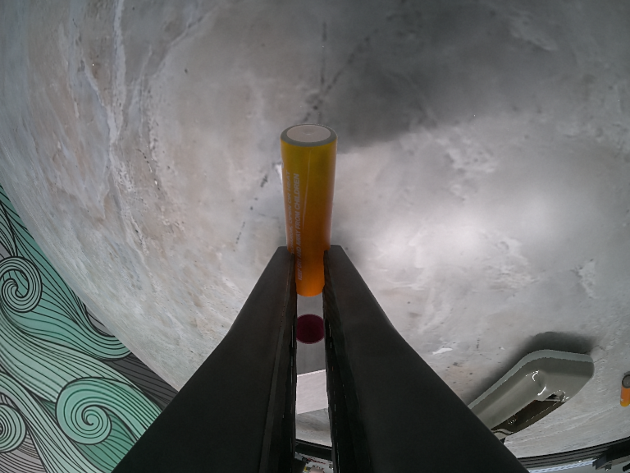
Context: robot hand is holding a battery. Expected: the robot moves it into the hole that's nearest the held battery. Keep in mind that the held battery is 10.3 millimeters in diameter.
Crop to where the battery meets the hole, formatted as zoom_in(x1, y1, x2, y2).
zoom_in(160, 150, 420, 410)
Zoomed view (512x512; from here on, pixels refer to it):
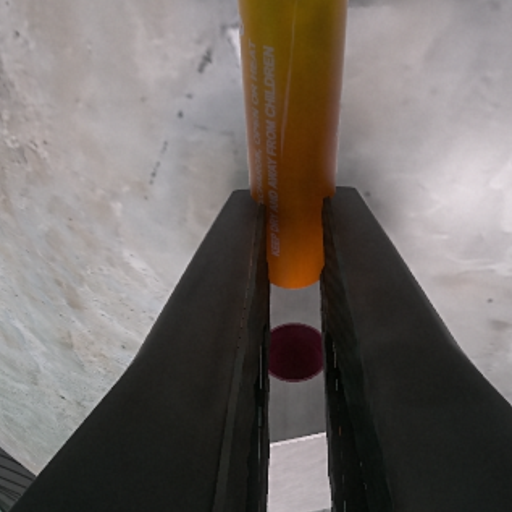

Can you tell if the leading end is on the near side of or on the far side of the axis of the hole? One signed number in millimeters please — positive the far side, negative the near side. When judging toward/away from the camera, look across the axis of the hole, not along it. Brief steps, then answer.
Leading end at (292, 265), hole at (294, 351)
Gap along the axis ≈ 26.0 mm
Pushed straight in, it lands at (294, 362)
Its miss has a component of 11.0 px to the near side
Scale that way ≈ 4.76 px/mm
Offset = 11.0 / 4.76 = 2.3 mm
Final answer: -2.3

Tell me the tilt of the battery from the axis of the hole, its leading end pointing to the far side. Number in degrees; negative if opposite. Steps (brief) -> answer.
Leading end at (292, 265)
30 mm back along its center line: (292, 91)
If it were straight, that would be at (290, 78)
The difference has a component of 11.5 px to the near side
At about 4.88 px/mm, that's 11.5 / 4.88 = 2.4 mm
Its back end leans asin(2.4 / 30) = 5° that way, so its leading end points to the far side
Final answer: 5
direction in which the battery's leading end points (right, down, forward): [-0.01, 0.72, 0.69]
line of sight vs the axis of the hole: 33°
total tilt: 5°
